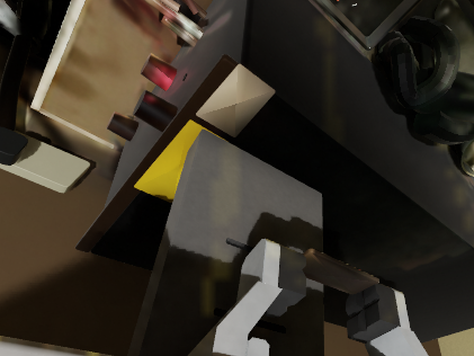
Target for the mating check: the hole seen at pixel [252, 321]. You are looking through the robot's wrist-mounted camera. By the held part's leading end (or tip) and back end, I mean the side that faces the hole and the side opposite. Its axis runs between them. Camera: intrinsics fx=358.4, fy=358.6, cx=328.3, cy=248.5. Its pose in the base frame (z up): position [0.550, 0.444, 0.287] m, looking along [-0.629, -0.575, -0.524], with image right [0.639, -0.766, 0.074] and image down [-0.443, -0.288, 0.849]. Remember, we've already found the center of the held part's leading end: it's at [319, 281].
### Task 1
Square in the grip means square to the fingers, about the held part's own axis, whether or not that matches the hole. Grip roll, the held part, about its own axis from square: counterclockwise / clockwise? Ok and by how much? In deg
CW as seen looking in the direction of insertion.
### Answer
1 deg clockwise
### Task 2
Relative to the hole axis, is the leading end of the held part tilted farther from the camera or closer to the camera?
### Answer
farther
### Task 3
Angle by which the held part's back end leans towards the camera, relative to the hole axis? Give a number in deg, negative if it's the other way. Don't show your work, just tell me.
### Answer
5
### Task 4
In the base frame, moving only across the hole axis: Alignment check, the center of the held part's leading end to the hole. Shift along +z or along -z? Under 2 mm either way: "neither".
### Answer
+z
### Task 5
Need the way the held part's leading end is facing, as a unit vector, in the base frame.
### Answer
[-1.00, -0.05, -0.07]
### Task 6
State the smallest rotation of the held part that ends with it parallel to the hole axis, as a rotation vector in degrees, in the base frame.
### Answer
[0, 4, -3]
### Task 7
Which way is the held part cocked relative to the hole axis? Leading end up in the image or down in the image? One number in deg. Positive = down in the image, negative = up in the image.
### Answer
-1
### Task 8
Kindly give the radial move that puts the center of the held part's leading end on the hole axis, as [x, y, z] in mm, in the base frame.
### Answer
[0.0, 10.4, 7.1]
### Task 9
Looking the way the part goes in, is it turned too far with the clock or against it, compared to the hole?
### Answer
With it
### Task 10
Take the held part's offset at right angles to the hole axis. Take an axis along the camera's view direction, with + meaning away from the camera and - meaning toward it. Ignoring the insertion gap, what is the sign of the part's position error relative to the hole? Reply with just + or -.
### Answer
+
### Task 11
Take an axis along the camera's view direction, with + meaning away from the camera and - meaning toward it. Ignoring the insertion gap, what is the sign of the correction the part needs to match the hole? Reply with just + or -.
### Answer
-
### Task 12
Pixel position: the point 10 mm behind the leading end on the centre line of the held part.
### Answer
[336, 272]
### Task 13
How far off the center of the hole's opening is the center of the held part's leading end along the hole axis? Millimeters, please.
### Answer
30.4 mm
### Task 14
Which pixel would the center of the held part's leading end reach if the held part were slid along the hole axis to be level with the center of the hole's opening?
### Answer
[274, 309]
